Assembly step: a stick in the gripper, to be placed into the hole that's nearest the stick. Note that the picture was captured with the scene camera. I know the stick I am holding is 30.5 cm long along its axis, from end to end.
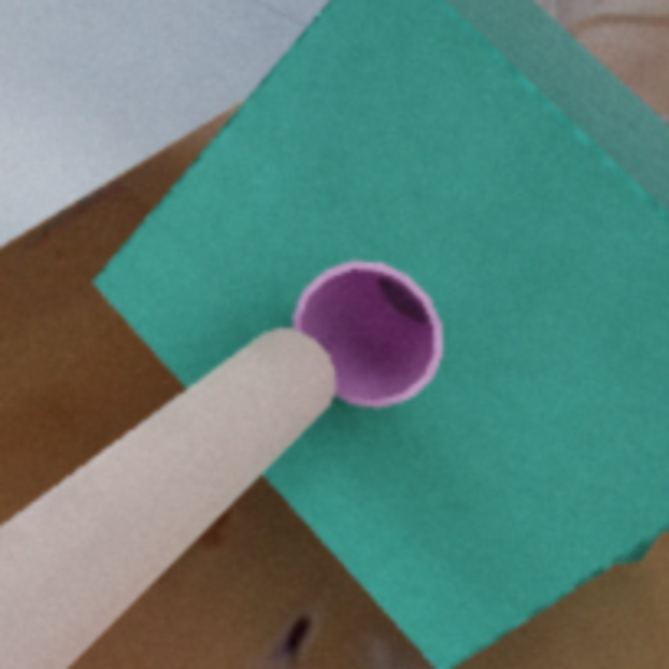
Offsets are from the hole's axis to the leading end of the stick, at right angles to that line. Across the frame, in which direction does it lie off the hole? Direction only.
left
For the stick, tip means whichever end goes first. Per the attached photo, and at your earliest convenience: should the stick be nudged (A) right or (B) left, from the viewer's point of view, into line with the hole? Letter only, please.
A
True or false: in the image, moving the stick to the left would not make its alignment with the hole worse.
False
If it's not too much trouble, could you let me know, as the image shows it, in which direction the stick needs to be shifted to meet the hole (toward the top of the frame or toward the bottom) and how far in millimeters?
Toward the top of the frame, 5.0 mm
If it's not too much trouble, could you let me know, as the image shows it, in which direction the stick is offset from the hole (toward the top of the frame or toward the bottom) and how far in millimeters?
Toward the bottom of the frame, 5.0 mm
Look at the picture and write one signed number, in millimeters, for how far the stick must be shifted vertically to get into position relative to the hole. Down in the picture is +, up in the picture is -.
-5.0 mm
